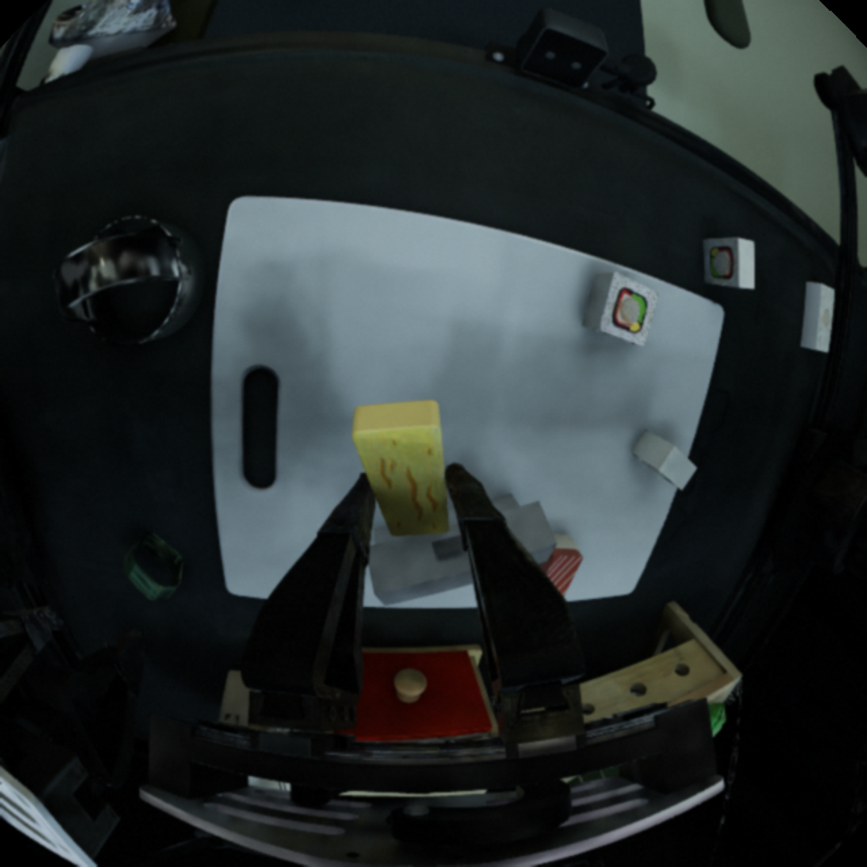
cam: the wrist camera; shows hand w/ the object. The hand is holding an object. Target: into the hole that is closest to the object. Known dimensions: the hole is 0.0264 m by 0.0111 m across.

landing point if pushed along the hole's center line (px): (426, 549)

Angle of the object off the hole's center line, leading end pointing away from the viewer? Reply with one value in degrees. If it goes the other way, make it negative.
-1

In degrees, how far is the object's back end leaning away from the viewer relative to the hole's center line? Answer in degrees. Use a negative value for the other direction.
1
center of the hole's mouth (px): (459, 545)
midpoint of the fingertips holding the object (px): (409, 474)
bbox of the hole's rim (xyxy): [431, 529, 486, 561]
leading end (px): (419, 524)
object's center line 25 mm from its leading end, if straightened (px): (413, 499)

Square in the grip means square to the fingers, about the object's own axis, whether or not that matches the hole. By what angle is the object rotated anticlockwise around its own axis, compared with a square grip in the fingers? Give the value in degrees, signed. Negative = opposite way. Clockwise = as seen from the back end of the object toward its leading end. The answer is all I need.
1
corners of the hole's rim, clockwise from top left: (431, 542), (480, 529), (486, 548), (436, 561)
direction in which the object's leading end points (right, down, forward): [0.07, 0.60, 0.80]

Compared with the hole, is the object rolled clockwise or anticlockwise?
clockwise

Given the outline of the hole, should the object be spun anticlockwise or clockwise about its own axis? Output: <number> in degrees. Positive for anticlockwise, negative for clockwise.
11

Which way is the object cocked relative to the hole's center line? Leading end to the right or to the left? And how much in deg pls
0°
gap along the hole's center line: 32.1 mm
